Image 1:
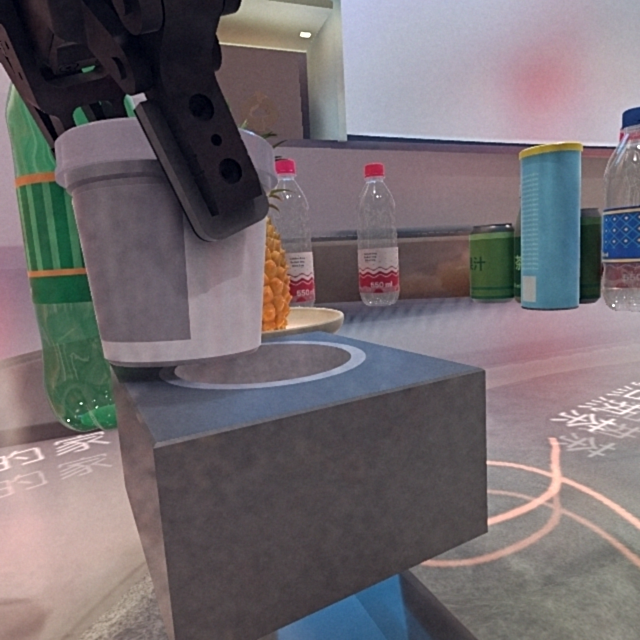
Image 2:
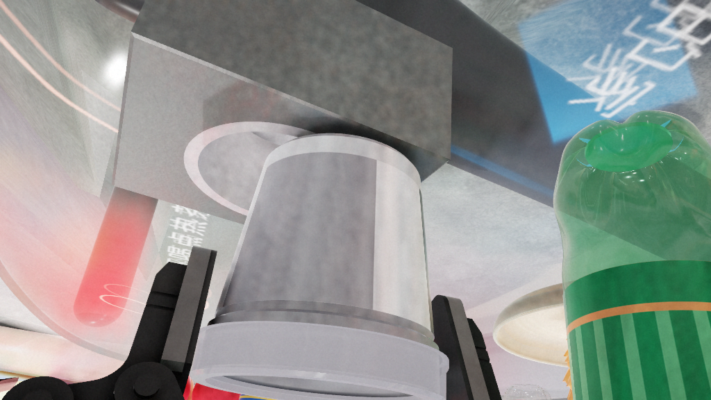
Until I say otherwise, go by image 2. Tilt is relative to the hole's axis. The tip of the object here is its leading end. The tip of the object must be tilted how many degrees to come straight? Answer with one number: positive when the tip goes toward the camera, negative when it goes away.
-3°
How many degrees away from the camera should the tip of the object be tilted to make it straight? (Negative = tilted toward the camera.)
3°
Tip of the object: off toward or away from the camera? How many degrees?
Toward, 3°
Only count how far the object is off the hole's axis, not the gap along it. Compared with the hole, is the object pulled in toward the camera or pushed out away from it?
Pulled in
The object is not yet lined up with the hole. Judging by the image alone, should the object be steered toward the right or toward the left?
Toward the left
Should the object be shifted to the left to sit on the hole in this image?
Yes
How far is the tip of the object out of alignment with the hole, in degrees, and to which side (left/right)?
2 degrees, left
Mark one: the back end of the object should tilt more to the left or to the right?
left
